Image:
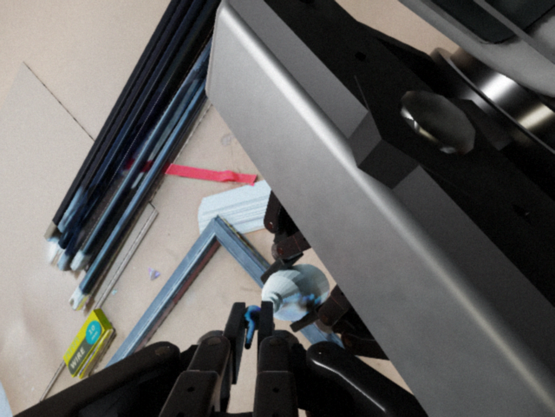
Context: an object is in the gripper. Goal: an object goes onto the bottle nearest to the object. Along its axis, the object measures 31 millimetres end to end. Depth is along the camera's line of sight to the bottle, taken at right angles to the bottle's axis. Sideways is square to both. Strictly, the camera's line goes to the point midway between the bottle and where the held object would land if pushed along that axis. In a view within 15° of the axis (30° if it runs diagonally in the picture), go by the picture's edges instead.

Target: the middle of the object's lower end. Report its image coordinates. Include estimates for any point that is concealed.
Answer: (253, 316)
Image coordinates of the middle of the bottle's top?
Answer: (267, 304)
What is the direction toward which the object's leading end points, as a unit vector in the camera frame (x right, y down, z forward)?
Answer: [0.01, -0.03, 1.00]
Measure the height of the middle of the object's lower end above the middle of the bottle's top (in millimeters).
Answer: 17.8 mm
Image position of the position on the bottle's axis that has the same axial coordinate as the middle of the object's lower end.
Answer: (253, 312)
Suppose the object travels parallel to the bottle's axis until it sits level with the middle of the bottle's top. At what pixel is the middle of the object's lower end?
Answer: (267, 308)
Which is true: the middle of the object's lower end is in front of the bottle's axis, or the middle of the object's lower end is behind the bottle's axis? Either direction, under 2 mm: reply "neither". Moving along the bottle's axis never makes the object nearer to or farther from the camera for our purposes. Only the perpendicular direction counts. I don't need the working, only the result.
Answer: neither
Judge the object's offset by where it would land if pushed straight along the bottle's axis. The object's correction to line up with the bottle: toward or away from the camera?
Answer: Toward
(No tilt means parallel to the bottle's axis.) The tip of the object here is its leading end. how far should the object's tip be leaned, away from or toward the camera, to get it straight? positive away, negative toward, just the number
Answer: -18°
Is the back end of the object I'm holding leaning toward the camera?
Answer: Yes.
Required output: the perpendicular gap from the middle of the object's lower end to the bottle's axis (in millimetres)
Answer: 2.5 mm
